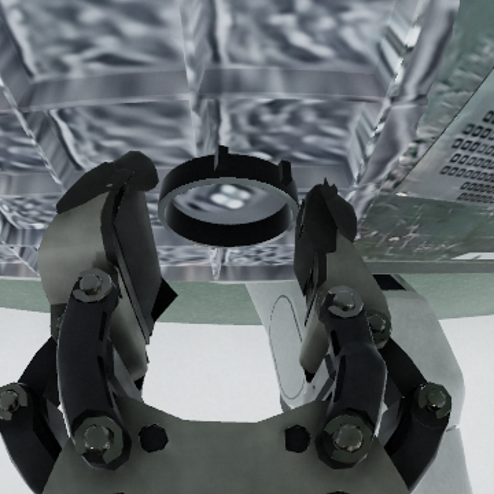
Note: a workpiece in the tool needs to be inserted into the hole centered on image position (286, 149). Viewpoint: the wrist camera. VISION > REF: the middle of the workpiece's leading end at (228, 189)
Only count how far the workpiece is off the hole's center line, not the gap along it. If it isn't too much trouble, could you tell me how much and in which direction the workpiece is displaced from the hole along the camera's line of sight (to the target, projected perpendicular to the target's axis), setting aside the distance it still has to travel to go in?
9.8 mm toward the camera
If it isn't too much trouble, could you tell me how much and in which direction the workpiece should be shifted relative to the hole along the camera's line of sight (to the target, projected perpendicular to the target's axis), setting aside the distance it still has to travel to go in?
9.8 mm away from the camera
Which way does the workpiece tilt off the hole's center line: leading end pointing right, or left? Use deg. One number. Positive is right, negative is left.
+1
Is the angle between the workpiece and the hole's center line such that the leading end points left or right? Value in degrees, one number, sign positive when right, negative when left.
+1
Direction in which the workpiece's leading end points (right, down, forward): [0.01, -0.88, 0.48]
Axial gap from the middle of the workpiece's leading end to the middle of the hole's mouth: 24.7 mm
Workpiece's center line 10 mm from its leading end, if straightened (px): (228, 214)
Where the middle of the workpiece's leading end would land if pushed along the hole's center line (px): (228, 136)
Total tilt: 1 degree
